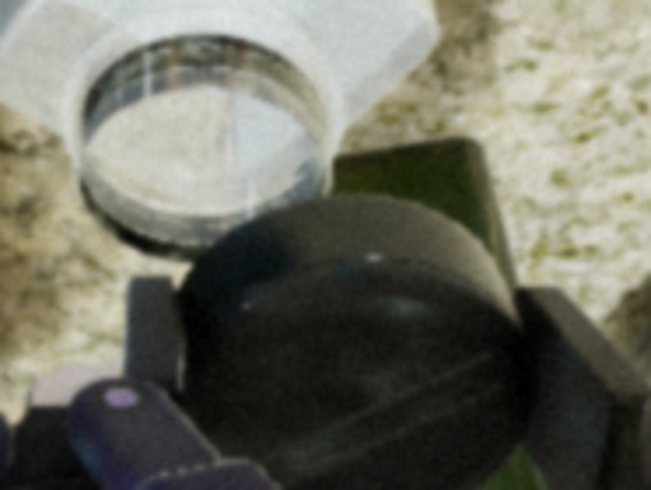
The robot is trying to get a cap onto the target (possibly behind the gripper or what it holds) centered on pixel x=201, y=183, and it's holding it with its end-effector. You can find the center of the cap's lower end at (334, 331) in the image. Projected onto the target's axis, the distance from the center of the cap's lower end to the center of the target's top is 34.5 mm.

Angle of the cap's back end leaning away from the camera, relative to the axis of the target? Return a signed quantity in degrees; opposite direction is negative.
-11
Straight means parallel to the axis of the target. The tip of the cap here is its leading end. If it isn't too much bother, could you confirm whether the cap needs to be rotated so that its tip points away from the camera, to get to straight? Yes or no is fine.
No
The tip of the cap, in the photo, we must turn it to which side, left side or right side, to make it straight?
right
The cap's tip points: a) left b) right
a
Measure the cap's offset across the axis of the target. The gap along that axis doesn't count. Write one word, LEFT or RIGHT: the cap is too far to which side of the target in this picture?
RIGHT
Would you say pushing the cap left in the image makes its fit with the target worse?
No
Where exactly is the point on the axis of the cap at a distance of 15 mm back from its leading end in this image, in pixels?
(347, 396)
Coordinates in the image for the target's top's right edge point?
(334, 176)
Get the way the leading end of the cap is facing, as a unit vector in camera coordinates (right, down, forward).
[0.03, -0.58, 0.81]
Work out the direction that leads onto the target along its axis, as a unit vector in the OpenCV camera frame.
[0.05, -0.73, 0.68]
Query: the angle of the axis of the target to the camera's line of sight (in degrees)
45°
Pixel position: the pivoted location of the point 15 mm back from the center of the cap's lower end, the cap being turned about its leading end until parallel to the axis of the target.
(342, 409)
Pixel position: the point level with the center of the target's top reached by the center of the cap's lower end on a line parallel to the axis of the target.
(319, 182)
